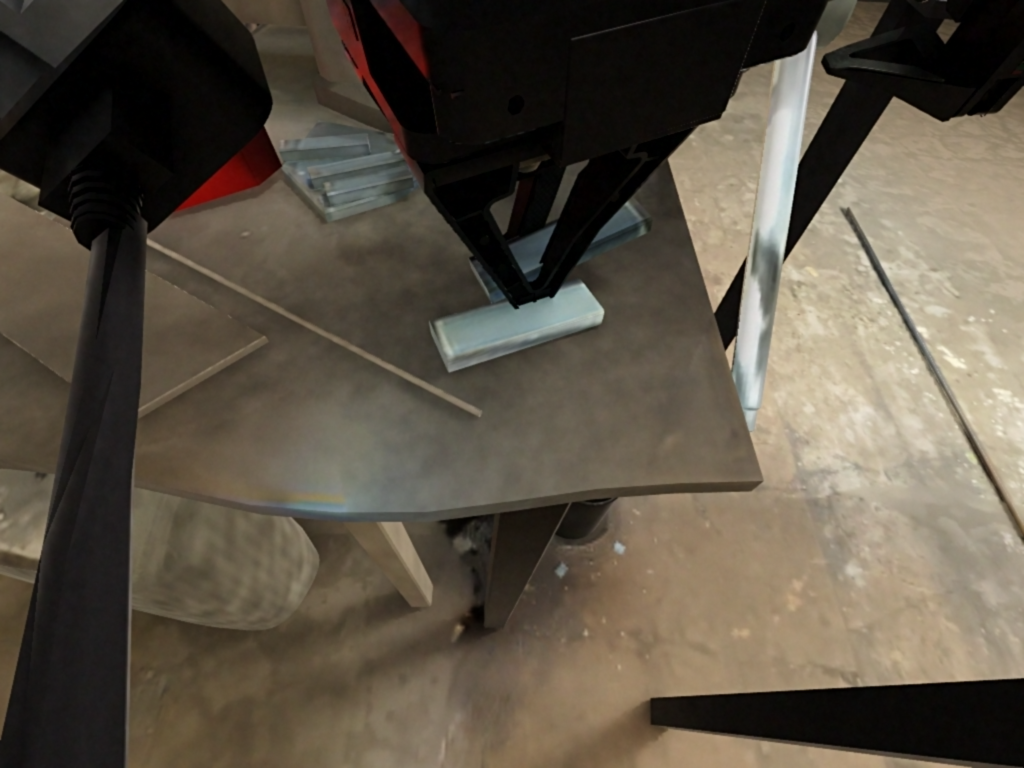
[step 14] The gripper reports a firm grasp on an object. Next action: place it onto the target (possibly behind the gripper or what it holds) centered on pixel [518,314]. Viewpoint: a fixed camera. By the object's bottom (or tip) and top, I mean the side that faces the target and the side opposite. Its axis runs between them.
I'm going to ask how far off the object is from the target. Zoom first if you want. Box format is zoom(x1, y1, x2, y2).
zoom(370, 40, 810, 480)
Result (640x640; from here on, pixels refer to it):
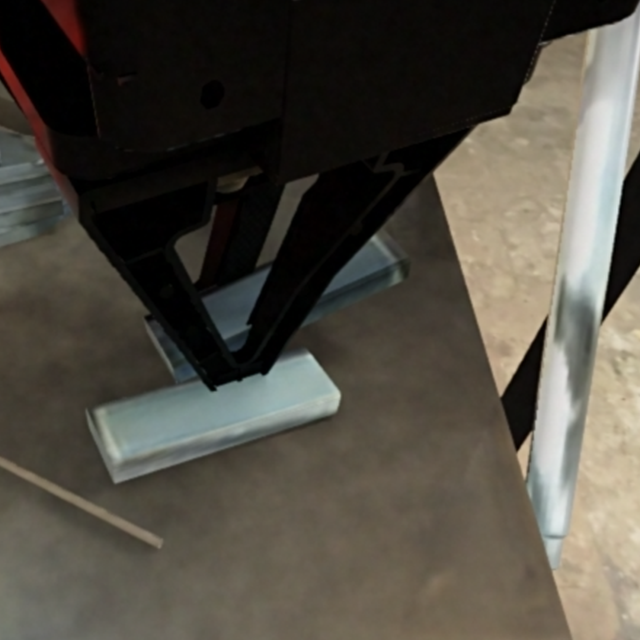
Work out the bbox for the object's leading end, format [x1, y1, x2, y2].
[147, 235, 407, 384]
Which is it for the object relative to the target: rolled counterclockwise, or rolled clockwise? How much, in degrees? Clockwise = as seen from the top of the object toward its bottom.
1 deg counterclockwise
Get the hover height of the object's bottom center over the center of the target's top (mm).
10
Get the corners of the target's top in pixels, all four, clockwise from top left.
(83, 404), (303, 343), (342, 394), (111, 465)
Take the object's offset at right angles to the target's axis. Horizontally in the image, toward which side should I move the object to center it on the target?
The left.
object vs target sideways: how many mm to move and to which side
12 mm, left
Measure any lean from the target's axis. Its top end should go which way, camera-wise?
Away from the camera.
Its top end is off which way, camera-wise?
Toward the camera.
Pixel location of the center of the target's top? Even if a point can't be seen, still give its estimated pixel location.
(215, 399)
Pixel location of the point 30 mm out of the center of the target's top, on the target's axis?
(222, 293)
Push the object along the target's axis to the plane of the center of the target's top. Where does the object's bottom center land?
(271, 337)
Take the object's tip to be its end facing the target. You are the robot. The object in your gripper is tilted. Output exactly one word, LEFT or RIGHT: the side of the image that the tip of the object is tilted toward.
RIGHT
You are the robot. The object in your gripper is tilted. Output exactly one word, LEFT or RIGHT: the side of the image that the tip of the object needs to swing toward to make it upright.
LEFT
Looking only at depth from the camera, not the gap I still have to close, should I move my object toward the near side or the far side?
Toward the near side.
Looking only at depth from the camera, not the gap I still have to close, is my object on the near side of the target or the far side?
It's on the far side.
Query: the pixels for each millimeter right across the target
4.2
